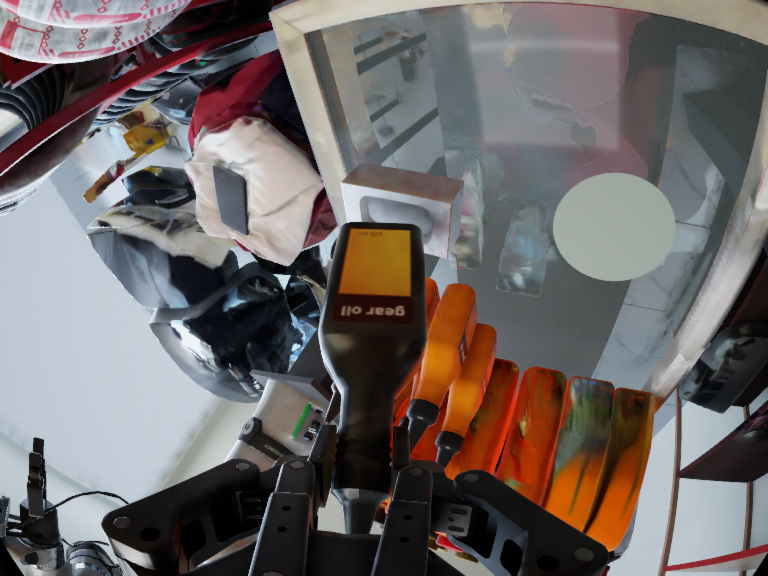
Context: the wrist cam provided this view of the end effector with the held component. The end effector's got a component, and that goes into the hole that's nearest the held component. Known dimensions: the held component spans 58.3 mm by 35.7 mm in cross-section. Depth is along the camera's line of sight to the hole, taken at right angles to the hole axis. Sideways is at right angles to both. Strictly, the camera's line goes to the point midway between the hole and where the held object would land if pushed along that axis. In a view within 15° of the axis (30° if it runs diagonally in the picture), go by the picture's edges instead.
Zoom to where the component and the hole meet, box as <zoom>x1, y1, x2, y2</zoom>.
<zoom>90, 80, 560, 550</zoom>
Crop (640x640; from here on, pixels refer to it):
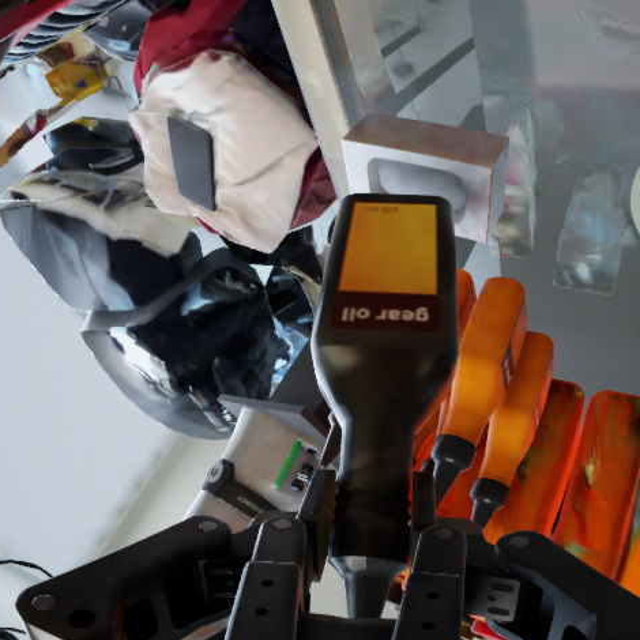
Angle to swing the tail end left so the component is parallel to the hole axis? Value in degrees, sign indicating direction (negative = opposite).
18.0
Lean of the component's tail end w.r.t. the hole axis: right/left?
Right
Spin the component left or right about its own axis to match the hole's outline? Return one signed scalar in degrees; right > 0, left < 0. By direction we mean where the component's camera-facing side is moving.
-3.7
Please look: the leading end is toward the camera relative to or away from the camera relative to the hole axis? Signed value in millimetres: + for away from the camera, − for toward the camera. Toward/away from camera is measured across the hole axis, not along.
0.6
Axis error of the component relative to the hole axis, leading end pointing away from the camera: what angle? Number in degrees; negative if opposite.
12.7
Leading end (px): (396, 217)
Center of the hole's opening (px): (415, 190)
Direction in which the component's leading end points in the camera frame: [0.05, -0.72, 0.70]
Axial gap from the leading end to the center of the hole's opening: 24.6 mm
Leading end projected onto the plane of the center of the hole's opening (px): (414, 191)
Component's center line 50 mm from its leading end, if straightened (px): (351, 283)
